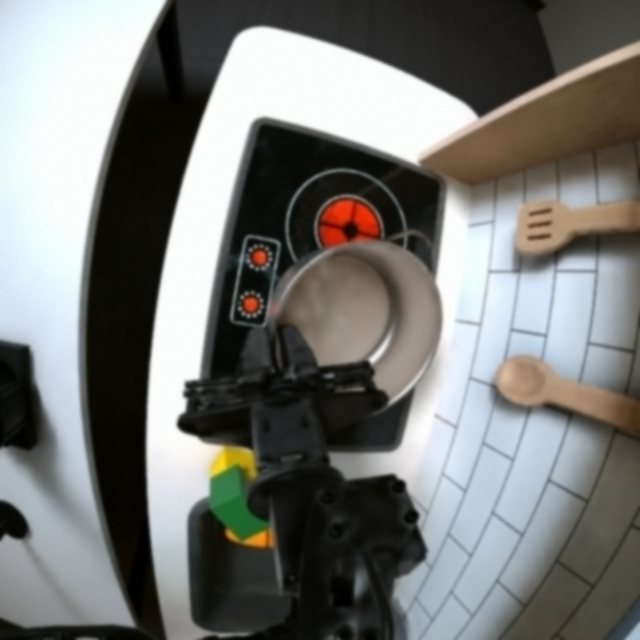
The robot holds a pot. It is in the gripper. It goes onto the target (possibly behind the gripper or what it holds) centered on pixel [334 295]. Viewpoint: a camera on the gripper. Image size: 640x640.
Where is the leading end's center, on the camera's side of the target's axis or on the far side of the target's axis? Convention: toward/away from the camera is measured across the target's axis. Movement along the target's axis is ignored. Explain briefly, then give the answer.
Leading end at [336, 315], target at [334, 295]
Gap along the axis ≈ 17.3 mm
Pushed straight on, it lands at [329, 313]
Its miss has a component of 1.5 px towards the camera
Scale that way ≈ 1.16 px/mm
Offset = 1.5 / 1.16 = 1.3 mm
Final answer: Camera's side
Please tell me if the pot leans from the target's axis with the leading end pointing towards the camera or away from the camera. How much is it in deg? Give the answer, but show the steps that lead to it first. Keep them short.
Leading end at [336, 315]
50 mm back along its center line: [365, 336]
If it were straight, that would be at [363, 321]
The difference has a component of 5.2 px away from the camera
At about 1.44 px/mm, that's 5.2 / 1.44 = 3.6 mm
Its back end leans asin(3.6 / 50) = 4° that way, so its leading end points towards the camera
Final answer: 4° towards
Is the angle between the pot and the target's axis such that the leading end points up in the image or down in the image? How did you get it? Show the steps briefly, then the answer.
Leading end at [336, 315]
50 mm back along its center line: [365, 336]
If it were straight, that would be at [363, 321]
The difference has a component of 15.0 px down in the image
At about 1.59 px/mm, that's 15.0 / 1.59 = 9.4 mm
Its back end leans asin(9.4 / 50) = 11° that way, so its leading end points up in the image
Final answer: Up
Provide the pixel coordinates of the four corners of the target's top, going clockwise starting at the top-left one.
[260, 122], [440, 181], [393, 446], [203, 436]
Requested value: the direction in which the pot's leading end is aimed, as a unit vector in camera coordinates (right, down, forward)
[-0.32, -0.29, 0.90]
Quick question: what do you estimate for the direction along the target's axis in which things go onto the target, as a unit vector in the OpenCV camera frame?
[-0.28, -0.09, 0.96]
